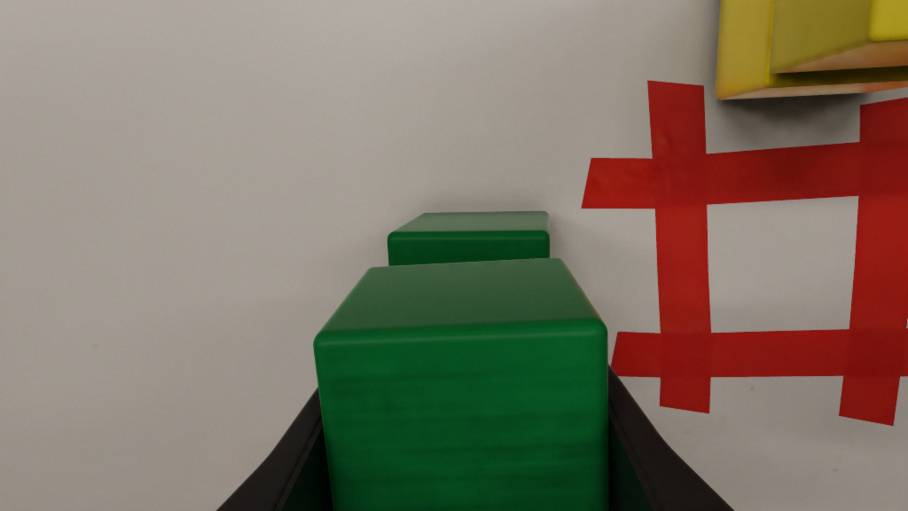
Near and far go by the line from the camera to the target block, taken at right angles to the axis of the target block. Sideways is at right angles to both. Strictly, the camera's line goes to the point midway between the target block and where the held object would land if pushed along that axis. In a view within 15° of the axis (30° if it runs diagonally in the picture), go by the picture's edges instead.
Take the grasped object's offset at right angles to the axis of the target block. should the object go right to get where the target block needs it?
no
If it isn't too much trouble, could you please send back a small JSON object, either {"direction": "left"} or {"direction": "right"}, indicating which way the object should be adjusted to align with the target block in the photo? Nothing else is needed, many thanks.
{"direction": "left"}
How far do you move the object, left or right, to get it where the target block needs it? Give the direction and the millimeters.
5 mm left
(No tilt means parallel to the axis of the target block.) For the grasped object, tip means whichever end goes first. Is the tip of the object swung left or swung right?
It's swung left.
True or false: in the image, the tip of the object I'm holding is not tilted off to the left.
False
